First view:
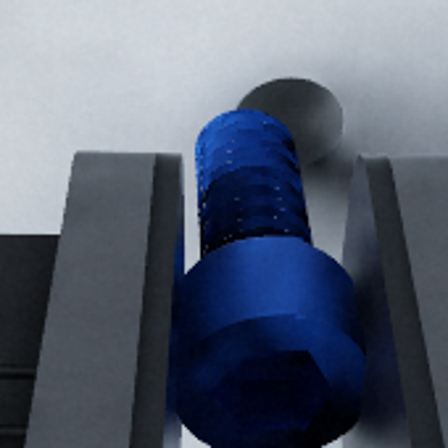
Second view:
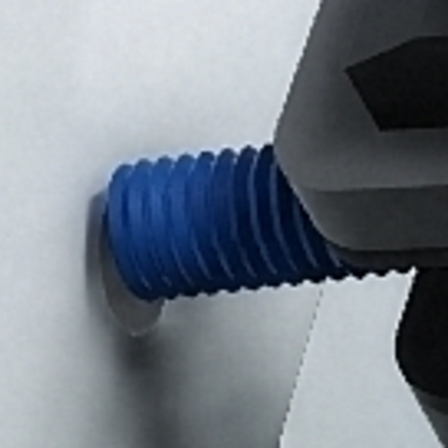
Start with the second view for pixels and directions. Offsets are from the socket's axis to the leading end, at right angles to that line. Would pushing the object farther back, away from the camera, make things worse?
No
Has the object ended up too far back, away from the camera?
No
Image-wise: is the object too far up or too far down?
Too far up
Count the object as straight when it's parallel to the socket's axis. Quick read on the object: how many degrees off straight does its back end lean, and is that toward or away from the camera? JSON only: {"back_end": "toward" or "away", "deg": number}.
{"back_end": "away", "deg": 3.8}
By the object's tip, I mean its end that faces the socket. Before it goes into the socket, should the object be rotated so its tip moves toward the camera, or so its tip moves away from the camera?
It should be rotated so its tip moves away from the camera.
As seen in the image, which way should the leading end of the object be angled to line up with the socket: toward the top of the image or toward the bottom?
top
